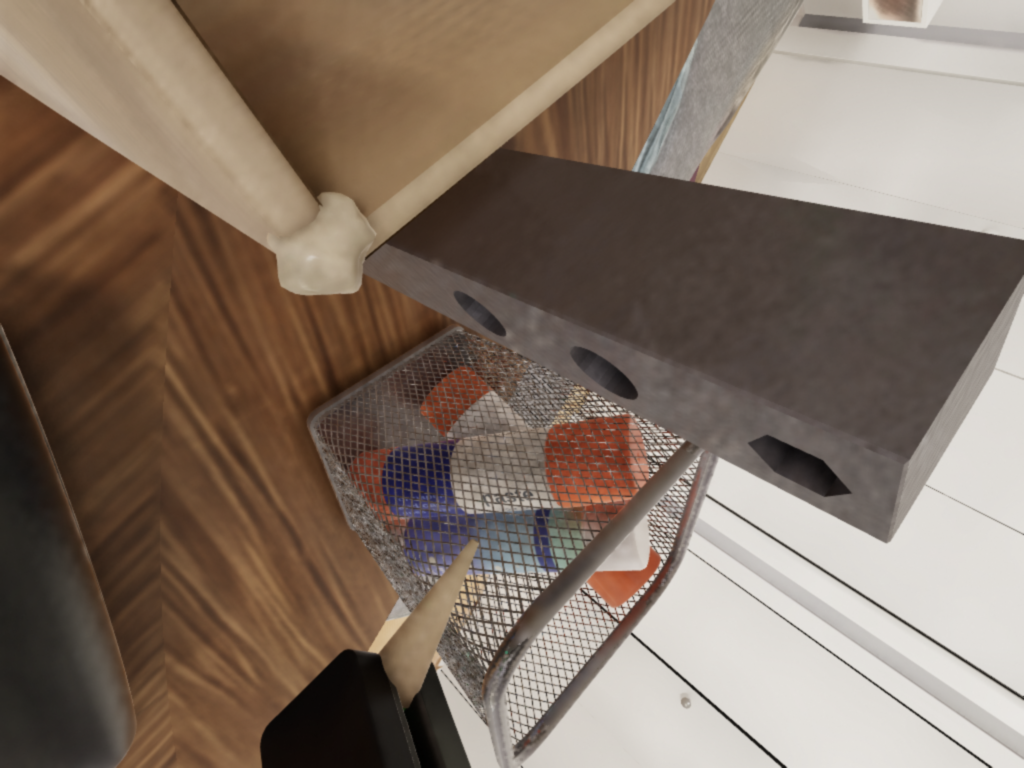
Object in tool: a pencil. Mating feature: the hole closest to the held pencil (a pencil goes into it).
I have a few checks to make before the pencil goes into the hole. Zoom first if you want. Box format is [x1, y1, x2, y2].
[270, 238, 800, 768]
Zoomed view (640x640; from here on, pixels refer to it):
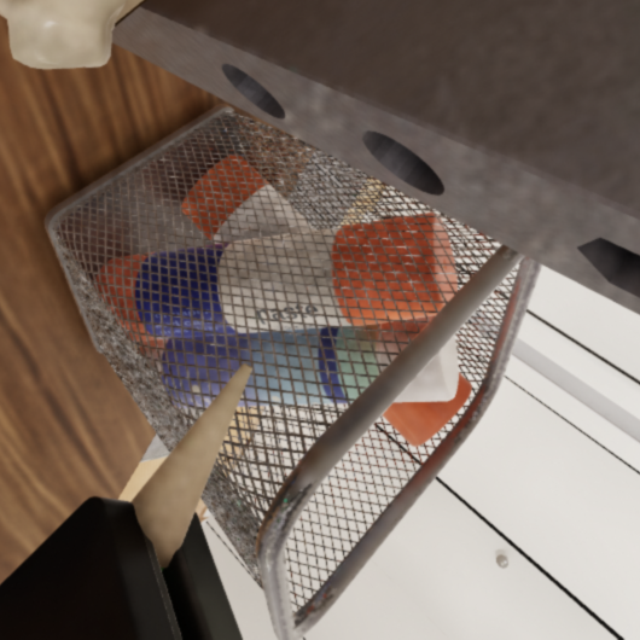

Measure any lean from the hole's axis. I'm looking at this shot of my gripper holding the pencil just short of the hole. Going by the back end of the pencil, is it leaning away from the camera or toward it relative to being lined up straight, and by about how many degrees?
Away from the camera, 5°

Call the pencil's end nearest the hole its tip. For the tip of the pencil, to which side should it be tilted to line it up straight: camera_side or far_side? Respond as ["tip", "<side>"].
["tip", "far_side"]

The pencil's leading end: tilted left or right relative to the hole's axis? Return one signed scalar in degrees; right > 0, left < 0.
-7

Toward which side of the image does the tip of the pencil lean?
Left

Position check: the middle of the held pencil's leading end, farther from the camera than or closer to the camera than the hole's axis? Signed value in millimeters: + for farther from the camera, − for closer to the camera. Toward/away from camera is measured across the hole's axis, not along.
1.6
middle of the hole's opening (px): (402, 163)
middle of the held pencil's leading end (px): (248, 365)
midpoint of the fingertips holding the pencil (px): (96, 549)

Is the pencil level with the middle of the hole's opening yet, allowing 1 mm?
no
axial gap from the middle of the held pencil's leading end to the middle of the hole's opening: 33.4 mm
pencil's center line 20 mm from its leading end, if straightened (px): (146, 498)
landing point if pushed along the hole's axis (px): (400, 166)
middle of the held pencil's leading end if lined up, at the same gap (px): (247, 365)
